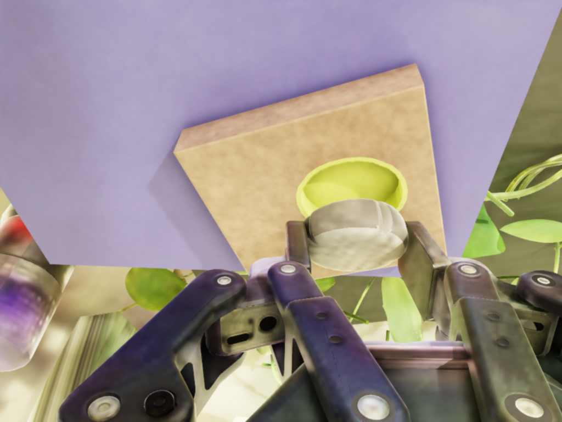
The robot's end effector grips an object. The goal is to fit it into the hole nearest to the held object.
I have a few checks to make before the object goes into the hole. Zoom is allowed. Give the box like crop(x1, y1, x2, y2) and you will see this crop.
crop(260, 120, 430, 290)
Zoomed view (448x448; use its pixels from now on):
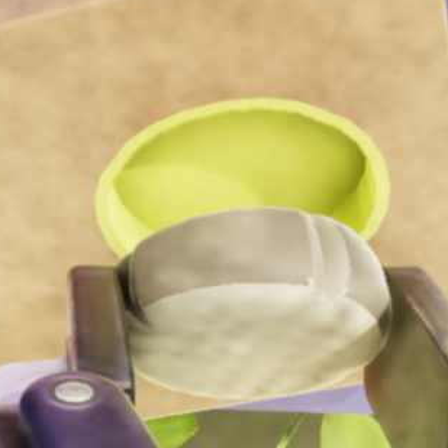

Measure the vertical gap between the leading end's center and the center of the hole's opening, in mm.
14

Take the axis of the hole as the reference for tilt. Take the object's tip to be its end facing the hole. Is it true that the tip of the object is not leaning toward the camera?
No

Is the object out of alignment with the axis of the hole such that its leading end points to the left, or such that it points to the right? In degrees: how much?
1° left

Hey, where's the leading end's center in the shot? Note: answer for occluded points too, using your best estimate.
(239, 264)

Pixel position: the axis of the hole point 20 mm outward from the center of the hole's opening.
(248, 293)

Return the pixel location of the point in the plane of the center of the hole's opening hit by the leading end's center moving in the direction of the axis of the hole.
(234, 205)

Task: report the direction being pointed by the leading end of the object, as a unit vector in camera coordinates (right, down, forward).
[0.00, -0.82, 0.58]

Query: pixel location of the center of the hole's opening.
(240, 204)

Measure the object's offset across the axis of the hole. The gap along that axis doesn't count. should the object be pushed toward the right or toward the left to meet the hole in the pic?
toward the right

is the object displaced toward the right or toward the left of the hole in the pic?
toward the left
